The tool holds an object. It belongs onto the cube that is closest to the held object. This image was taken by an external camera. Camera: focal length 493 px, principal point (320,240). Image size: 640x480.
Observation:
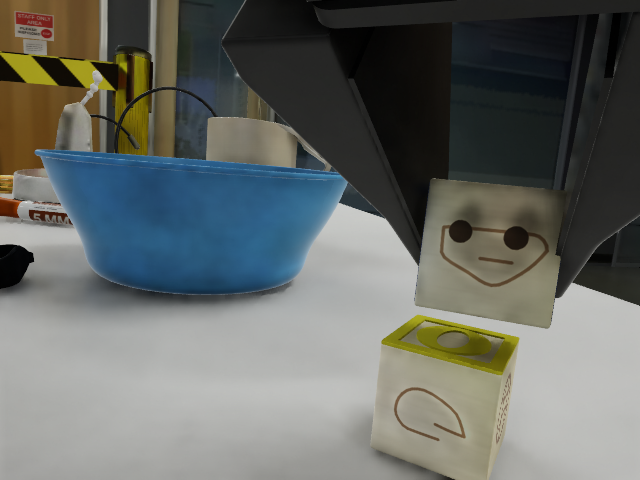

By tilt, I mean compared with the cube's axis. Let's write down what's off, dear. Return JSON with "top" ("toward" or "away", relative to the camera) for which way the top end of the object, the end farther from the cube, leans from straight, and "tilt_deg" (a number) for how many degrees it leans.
{"top": "away", "tilt_deg": 4}
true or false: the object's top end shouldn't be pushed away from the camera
true
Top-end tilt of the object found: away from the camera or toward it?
The top end is tilted 4° away from the camera.
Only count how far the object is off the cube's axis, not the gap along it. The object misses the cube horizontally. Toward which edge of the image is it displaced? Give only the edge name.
right
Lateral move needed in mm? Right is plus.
-5.4 mm
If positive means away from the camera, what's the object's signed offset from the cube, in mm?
-4.0 mm
